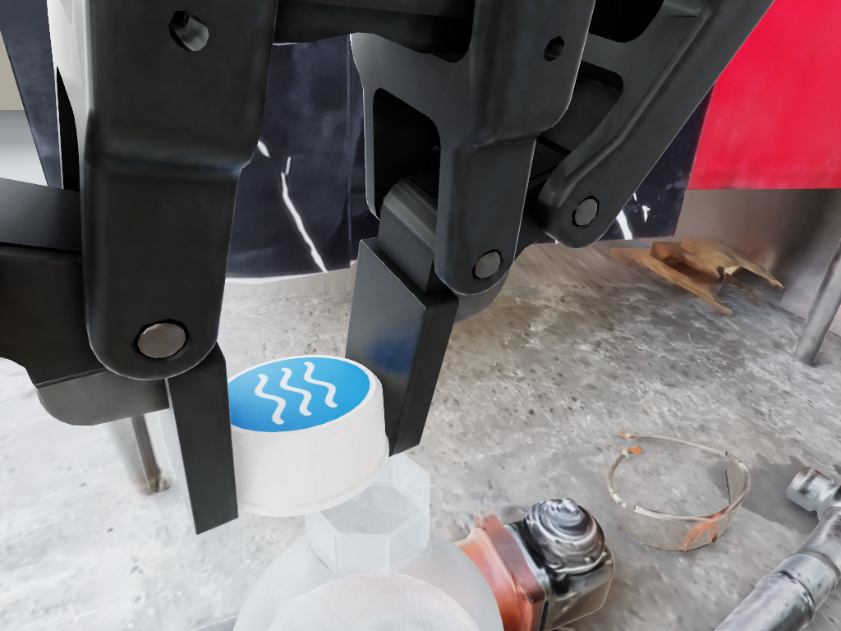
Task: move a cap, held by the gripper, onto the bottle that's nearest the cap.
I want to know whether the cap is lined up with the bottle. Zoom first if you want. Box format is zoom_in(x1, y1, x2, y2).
zoom_in(70, 231, 470, 631)
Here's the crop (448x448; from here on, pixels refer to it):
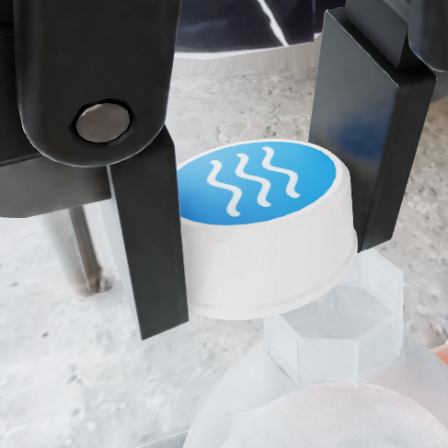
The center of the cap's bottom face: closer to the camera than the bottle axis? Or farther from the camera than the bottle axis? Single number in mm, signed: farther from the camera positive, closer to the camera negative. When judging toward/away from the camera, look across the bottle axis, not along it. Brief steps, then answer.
Bottom at (262, 251), bottle at (335, 289)
Gap along the axis ≈ 11.4 mm
Pushed straight on, it lands at (265, 301)
Its miss has a component of 5.9 px closer to the camera
Scale that way ≈ 4.28 px/mm
Offset = 5.9 / 4.28 = 1.4 mm
Answer: -1.4
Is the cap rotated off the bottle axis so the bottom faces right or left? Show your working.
Bottom at (262, 251)
10 mm back along its center line: (255, 199)
If it were straight, that would be at (258, 203)
The difference has a component of 3.3 px left
At about 6.44 px/mm, that's 3.3 / 6.44 = 0.5 mm
Its tail end leans asin(0.5 / 10) = 3° that way, so its bottom points right
Answer: right
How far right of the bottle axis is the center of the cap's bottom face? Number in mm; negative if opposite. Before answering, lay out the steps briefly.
Bottom at (262, 251), bottle at (335, 289)
Gap along the axis ≈ 11.4 mm
Pushed straight on, it lands at (265, 301)
Its miss has a component of 70.0 px left
Scale that way ≈ 5.7 px/mm
Offset = 70.0 / 5.7 = 12.3 mm
Answer: -12.3
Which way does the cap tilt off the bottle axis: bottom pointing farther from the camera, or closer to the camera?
closer
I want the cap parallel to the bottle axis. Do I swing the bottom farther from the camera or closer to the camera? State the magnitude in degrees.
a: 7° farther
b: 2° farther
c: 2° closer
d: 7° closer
a
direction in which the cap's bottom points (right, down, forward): [0.02, 0.93, 0.36]
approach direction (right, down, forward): [-0.05, 0.89, 0.46]
